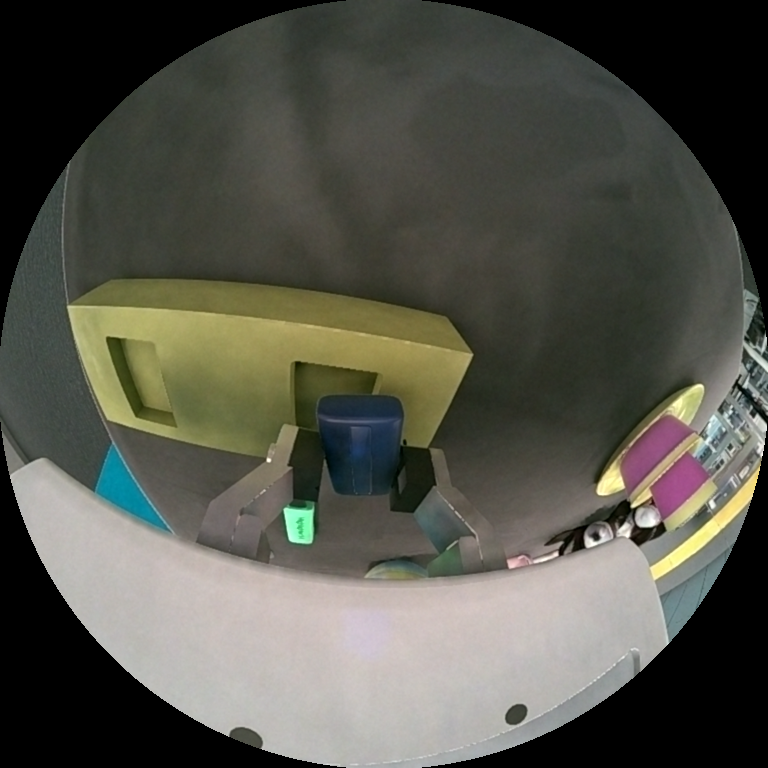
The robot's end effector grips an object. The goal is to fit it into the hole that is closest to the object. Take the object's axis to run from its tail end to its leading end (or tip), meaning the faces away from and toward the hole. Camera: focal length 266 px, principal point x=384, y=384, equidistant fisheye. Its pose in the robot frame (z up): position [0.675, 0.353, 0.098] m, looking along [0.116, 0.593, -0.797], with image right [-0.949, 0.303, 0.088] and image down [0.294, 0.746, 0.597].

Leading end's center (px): x=361, y=437
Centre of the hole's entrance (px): x=329, y=417
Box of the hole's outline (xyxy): [289, 359, 384, 457]
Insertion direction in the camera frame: [-0.09, -0.60, 0.80]
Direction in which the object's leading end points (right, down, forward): [-0.03, -0.54, 0.84]
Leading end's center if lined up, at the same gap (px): x=328, y=428
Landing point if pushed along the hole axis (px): x=360, y=425
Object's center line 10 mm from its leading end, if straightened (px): x=361, y=460
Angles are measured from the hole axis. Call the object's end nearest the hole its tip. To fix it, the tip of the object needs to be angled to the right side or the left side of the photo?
It needs to be angled to the left side.
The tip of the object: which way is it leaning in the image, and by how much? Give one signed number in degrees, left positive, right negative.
-4°
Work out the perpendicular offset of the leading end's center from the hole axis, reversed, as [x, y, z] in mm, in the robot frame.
[8.4, -7.9, 0.0]
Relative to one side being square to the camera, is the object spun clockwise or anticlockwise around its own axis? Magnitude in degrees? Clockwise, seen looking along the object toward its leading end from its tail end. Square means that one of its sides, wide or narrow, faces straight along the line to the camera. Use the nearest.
Anticlockwise, 3°
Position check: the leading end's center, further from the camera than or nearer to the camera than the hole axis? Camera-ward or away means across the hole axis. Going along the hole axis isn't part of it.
Further
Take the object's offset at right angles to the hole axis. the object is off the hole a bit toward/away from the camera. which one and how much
away, 4 mm
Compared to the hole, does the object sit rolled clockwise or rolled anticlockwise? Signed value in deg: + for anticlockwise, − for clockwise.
12
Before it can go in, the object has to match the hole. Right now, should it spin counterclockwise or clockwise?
clockwise
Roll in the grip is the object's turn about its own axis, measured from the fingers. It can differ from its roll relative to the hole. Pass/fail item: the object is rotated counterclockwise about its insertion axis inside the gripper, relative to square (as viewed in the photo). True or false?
True
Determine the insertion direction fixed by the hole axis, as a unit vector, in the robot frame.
[0.00, 0.00, -1.00]
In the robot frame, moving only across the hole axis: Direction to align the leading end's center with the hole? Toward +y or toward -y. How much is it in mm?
-y, 8 mm
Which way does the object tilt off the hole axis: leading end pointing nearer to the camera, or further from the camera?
Further
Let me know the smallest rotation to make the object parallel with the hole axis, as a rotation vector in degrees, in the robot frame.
[-5, -2, 0]
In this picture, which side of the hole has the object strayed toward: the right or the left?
It has strayed toward the right.
